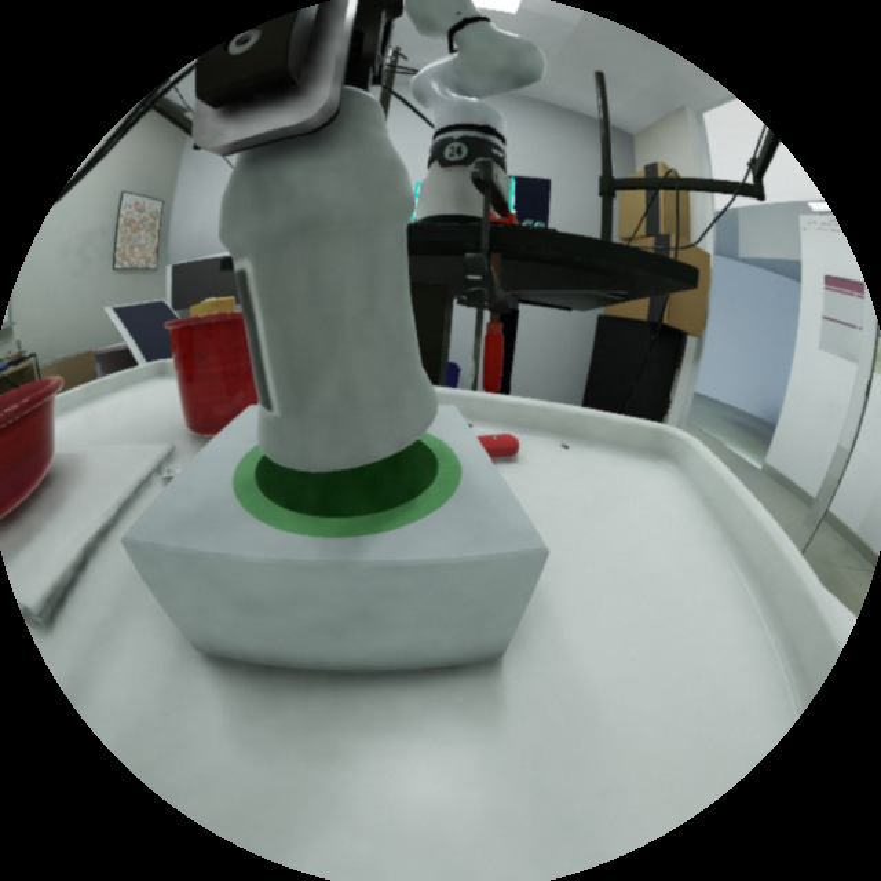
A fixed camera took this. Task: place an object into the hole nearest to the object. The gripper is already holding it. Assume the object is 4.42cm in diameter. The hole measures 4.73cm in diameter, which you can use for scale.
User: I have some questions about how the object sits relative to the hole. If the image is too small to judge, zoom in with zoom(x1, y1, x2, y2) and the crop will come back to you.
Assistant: zoom(50, 160, 600, 710)
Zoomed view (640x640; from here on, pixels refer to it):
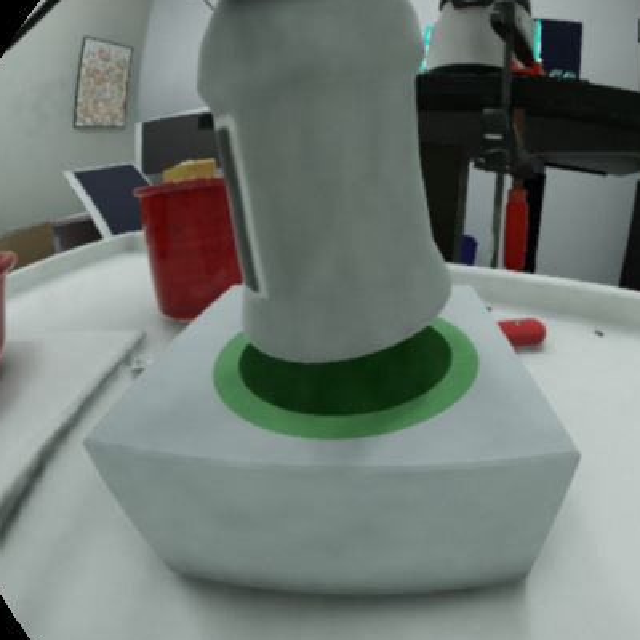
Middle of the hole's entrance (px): (344, 348)
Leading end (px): (345, 295)
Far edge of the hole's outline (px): (342, 309)
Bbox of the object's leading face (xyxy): [244, 253, 451, 365]
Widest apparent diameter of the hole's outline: 213 px
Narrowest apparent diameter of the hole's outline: 106 px
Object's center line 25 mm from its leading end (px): (323, 176)
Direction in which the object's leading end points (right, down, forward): [0.03, 0.82, 0.57]
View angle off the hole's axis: 62°
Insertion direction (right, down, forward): [-0.08, 0.91, 0.40]
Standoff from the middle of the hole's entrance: 12.2 mm
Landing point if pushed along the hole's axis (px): (347, 348)
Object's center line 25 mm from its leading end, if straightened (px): (345, 172)
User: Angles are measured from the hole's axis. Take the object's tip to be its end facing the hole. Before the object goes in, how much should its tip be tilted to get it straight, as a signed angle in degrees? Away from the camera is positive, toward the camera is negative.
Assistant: -8°
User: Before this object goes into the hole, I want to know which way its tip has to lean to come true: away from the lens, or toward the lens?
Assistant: Toward the lens
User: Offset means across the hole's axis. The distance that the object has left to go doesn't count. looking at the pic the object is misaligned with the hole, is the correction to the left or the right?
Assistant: to the left
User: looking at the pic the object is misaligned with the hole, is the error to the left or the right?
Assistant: to the right
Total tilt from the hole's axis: 12°
